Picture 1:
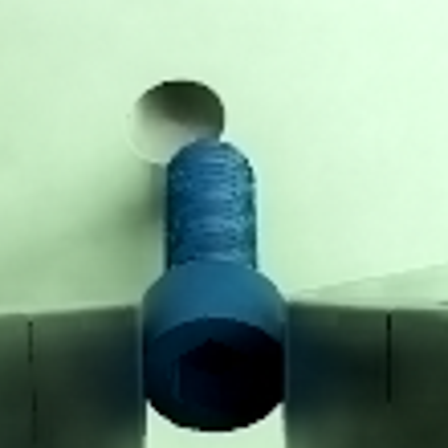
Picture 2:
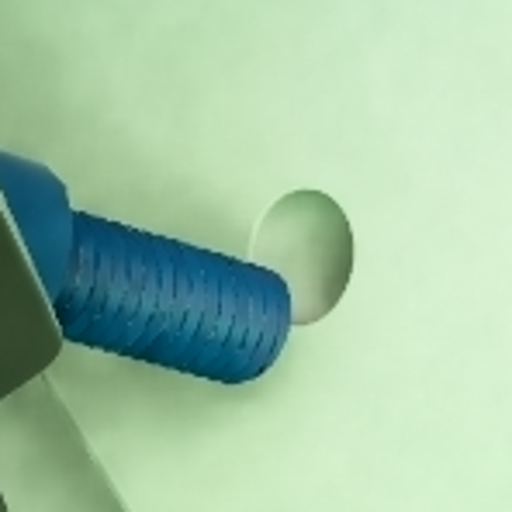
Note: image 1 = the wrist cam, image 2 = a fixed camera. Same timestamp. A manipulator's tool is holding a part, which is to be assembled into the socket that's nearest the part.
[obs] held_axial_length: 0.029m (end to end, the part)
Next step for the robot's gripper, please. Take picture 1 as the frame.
Swing the part's tail end 10° right, pivoting on its leading end. Shift the part 1.5 mm left and 5.0 mm towards the camera. Then push it straight in.

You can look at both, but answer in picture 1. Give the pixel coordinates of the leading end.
(210, 175)

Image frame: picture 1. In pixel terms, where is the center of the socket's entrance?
(176, 123)

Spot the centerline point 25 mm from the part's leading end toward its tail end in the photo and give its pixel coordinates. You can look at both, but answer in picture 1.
(215, 349)

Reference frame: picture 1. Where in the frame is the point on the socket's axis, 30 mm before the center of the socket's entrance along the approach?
(240, 321)

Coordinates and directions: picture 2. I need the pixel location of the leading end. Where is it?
(250, 326)

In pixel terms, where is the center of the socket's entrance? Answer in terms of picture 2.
(299, 257)

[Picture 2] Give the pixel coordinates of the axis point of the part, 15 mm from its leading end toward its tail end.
(77, 277)

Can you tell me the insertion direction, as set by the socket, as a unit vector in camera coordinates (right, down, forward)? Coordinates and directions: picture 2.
[0.63, 0.11, 0.77]

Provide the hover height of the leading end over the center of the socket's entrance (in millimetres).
2.5 mm

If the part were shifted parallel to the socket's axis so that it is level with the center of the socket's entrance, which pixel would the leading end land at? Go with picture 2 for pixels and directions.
(275, 330)

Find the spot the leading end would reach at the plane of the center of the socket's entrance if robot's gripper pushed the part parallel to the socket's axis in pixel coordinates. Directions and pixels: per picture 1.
(205, 160)

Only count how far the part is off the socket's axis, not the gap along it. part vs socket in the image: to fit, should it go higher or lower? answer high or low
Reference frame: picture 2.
high

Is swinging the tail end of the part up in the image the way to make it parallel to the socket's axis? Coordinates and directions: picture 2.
no

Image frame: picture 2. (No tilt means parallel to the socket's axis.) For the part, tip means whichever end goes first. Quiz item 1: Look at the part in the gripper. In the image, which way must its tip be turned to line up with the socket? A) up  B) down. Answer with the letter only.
A

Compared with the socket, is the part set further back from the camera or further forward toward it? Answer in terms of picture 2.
Further back
